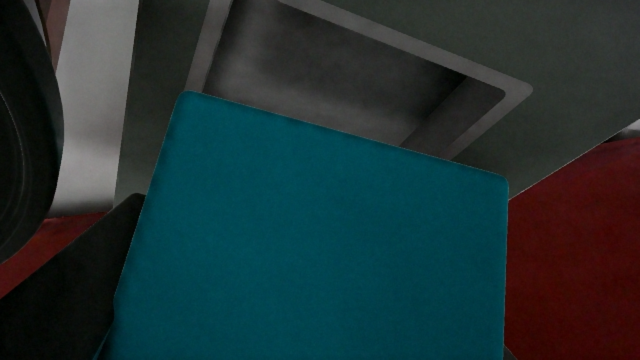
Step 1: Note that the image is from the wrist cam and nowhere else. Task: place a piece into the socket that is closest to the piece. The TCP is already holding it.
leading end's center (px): (310, 186)
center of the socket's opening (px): (321, 125)
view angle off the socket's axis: 52°
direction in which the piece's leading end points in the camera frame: [0.19, -0.91, 0.37]
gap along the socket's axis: 0.0144 m
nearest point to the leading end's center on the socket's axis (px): (307, 195)
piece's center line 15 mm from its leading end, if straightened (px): (292, 277)
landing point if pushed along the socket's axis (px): (324, 114)

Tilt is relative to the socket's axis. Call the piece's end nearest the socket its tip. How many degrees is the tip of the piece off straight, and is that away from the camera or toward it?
11°, toward the camera

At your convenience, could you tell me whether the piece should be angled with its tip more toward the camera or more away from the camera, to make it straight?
Away

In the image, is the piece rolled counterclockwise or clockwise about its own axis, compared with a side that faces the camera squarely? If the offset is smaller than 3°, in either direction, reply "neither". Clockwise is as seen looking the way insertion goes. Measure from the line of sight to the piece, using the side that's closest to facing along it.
clockwise

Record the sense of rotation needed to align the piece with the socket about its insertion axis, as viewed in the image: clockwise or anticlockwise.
clockwise

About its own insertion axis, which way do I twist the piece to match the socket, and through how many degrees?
Clockwise, through 6 degrees.

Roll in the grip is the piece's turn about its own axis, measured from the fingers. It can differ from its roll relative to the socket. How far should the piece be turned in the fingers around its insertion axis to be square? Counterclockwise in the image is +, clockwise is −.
-6°

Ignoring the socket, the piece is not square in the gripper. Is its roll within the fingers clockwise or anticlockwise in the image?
Anticlockwise

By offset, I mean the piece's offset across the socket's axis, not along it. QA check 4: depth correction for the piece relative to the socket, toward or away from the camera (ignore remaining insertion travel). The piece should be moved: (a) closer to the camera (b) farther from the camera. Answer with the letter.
b

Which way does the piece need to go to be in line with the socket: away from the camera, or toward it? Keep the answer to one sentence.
It needs to go away from the camera.
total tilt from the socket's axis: 11°
